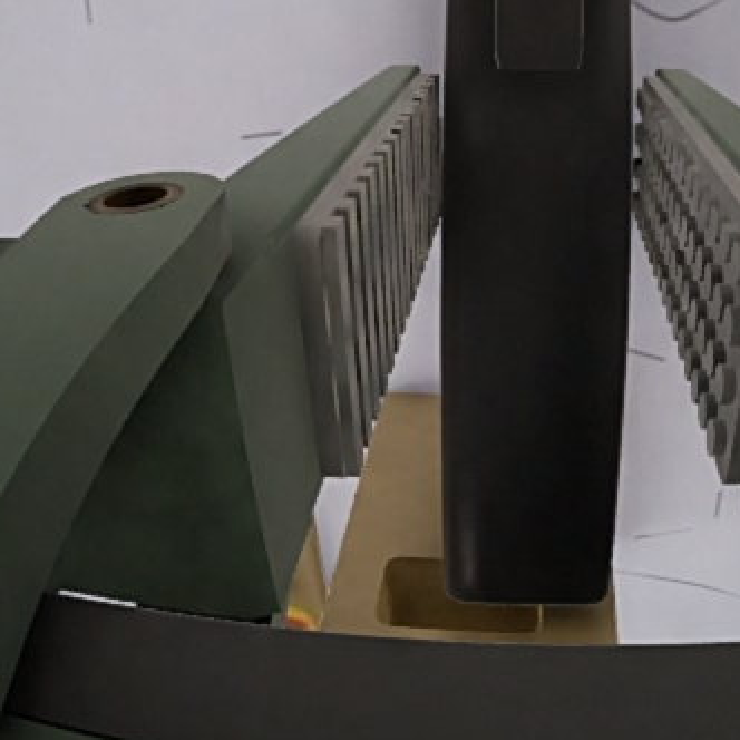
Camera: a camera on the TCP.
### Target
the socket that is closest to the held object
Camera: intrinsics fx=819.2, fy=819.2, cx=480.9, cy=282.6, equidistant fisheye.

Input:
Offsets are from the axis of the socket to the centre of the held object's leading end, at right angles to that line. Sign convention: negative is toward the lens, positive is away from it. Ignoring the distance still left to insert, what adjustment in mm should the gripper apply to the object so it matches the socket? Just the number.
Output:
-1.1

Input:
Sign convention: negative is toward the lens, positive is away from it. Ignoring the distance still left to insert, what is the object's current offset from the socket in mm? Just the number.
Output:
1.1

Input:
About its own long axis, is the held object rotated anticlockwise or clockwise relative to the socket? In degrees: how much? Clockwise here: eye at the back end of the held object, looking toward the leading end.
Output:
0°

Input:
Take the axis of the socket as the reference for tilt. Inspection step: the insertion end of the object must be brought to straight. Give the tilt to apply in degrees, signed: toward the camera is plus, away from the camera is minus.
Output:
-12°
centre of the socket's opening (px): (460,593)
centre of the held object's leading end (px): (526,581)
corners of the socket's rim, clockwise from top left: (387,555), (542,563), (542,634), (372,624)
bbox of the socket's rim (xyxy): [372, 555, 542, 634]
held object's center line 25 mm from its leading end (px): (530,459)
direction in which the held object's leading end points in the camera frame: [0.00, 0.97, 0.25]
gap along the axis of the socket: 2.5 mm
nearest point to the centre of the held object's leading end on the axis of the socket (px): (460,584)
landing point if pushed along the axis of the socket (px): (526,590)
